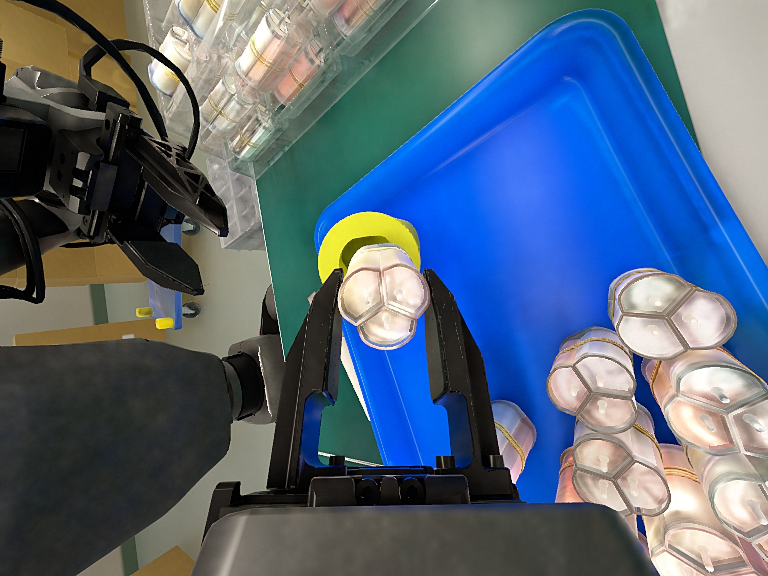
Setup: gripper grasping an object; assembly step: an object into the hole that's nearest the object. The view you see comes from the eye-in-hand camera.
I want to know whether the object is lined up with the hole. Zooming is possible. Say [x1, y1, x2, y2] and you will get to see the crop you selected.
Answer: [340, 210, 470, 340]
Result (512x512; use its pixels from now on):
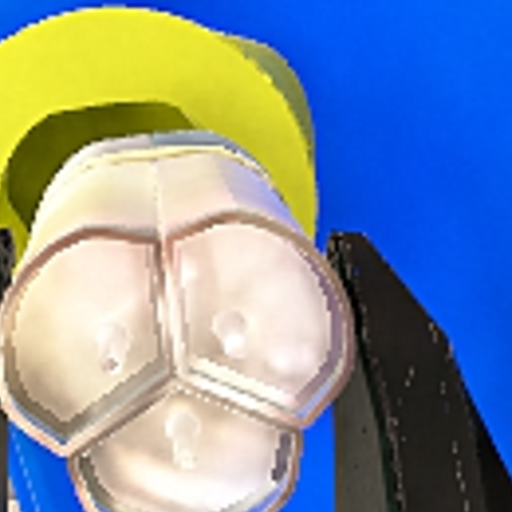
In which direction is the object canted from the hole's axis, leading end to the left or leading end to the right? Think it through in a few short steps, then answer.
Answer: Leading end at (163,252)
50 mm back along its center line: (172,339)
If it were straight, that would be at (204,343)
The difference has a component of 31.9 px to the left
At about 9.36 px/mm, that's 31.9 / 9.36 = 3.4 mm
Its back end leans asin(3.4 / 50) = 4° that way, so its leading end points to the right
So: right
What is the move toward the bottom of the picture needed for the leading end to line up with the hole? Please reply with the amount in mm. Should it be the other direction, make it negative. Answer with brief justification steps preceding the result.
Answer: Leading end at (163,252), hole at (119,215)
Gap along the axis ≈ 17.7 mm
Pushed straight in, it lands at (153,231)
Its miss has a component of 16.3 px toward the bottom of the picture
Scale that way ≈ 6.09 px/mm
Offset = 16.3 / 6.09 = 2.7 mm
So: -2.7
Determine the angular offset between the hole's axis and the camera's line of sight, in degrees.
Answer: 10 degrees
